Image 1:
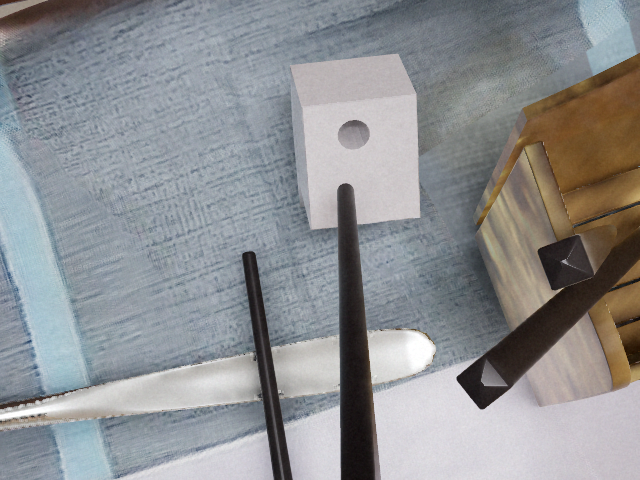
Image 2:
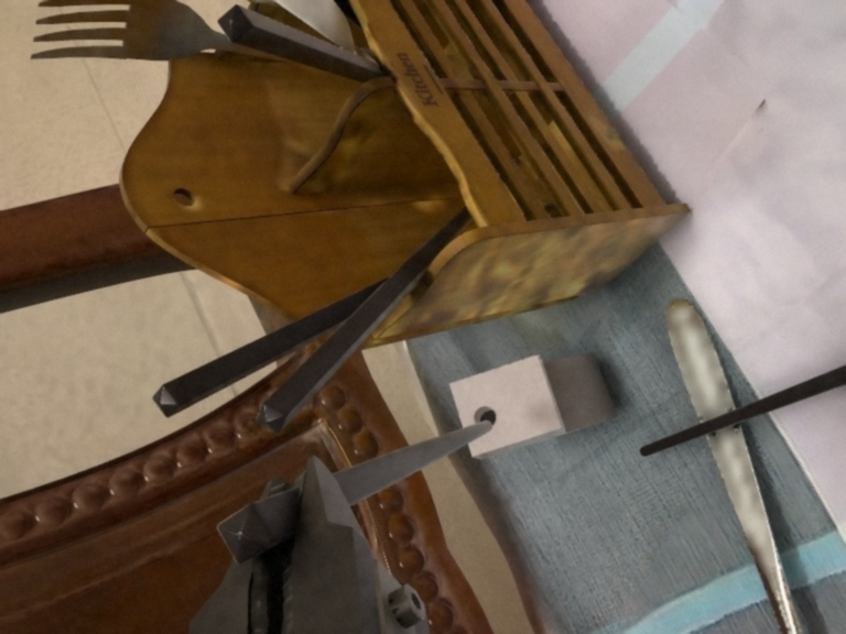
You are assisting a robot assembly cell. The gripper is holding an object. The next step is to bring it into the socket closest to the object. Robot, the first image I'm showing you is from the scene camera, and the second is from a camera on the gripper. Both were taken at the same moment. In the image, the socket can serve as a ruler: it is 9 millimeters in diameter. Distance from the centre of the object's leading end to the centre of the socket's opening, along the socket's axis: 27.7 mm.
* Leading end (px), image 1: (345, 189)
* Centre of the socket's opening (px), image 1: (353, 134)
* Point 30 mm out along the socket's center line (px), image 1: (370, 183)
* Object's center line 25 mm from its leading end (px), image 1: (347, 229)
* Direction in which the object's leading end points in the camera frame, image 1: [-0.01, -0.43, 0.90]
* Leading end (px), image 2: (487, 426)
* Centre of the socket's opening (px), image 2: (485, 417)
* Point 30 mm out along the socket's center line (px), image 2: (476, 411)
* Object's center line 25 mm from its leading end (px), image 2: (476, 430)
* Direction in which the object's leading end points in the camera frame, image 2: [0.21, 0.04, 0.98]
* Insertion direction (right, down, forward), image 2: [0.17, 0.17, 0.97]
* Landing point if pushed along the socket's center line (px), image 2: (494, 430)
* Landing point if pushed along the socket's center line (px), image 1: (331, 144)
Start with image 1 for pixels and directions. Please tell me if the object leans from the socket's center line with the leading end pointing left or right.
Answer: Right
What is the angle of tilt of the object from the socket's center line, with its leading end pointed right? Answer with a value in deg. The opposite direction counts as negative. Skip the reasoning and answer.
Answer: 5.3
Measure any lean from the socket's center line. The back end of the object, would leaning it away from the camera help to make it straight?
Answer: Yes
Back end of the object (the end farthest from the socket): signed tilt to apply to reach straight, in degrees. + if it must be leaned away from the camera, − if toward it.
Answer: 5.8°
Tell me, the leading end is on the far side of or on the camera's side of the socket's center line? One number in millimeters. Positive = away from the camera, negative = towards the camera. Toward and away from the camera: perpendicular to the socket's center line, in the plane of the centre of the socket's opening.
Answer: 0.7
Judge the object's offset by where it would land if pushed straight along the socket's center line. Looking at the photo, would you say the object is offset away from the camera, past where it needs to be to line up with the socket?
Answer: Yes
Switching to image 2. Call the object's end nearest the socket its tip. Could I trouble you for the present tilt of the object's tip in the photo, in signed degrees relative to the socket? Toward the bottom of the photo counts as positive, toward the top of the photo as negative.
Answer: -7.5°
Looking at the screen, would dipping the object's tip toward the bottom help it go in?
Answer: Yes
